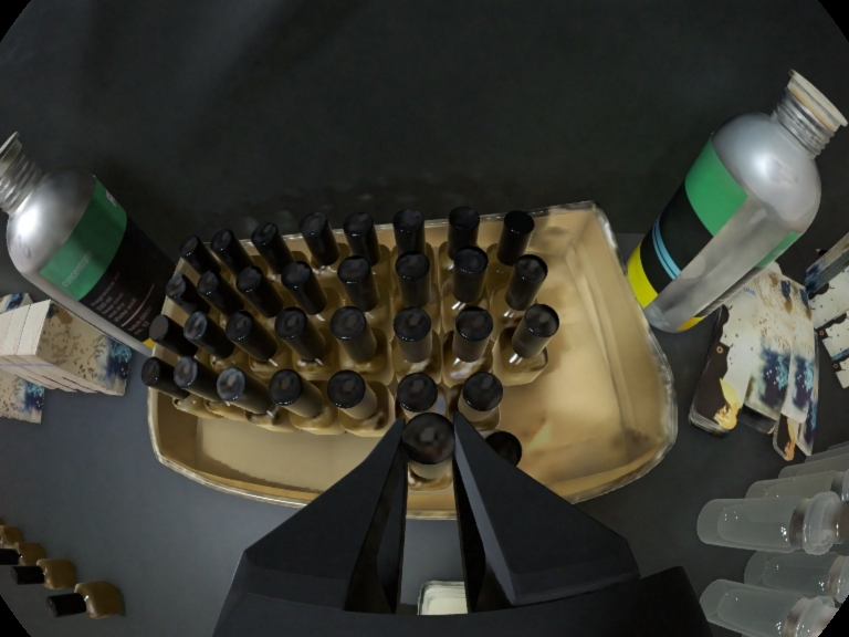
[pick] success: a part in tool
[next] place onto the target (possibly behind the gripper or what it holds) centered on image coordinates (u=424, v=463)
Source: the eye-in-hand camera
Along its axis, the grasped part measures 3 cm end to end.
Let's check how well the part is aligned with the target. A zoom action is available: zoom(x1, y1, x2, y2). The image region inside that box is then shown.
zoom(370, 410, 490, 530)
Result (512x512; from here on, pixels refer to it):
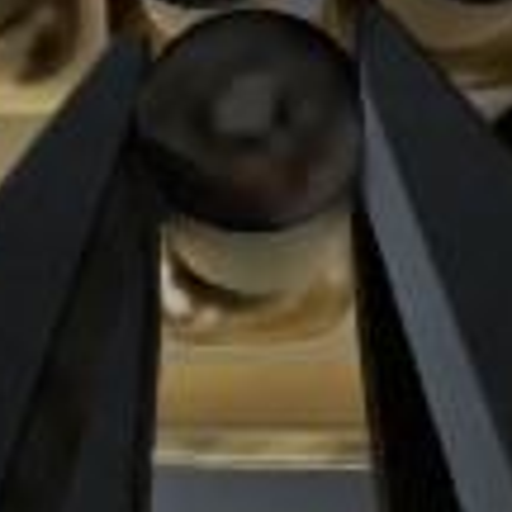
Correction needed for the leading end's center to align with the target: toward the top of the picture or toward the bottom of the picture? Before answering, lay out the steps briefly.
Leading end at x=256, y=204, target at x=233, y=228
Gap along the axis ≈ 3.4 mm
Pushed straight on, it lands at x=257, y=205
Its miss has a component of 23.3 px toward the top of the picture
Scale that way ≈ 11.37 px/mm
Offset = 23.3 / 11.37 = 2.0 mm
So: Down
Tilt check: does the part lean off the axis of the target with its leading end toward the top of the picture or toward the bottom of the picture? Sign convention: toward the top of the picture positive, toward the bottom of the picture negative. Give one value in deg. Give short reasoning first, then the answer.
Leading end at x=256, y=204
20 mm back along its center line: x=254, y=149
If it were straight, that would be at x=251, y=194
The difference has a component of 45.7 px toward the top of the picture
At about 13.79 px/mm, that's 45.7 / 13.79 = 3.3 mm
Its tail end leans asin(3.3 / 20) = 9° that way, so its leading end points toward the bottom of the picture
So: -9
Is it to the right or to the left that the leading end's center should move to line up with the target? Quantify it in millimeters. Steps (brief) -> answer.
Leading end at x=256, y=204, target at x=233, y=228
Gap along the axis ≈ 3.4 mm
Pushed straight on, it lands at x=257, y=205
Its miss has a component of 24.2 px to the right
Scale that way ≈ 11.7 px/mm
Offset = 24.2 / 11.7 = 2.1 mm
So: 2.1 mm left
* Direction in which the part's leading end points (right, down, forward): [0.02, 0.56, 0.83]
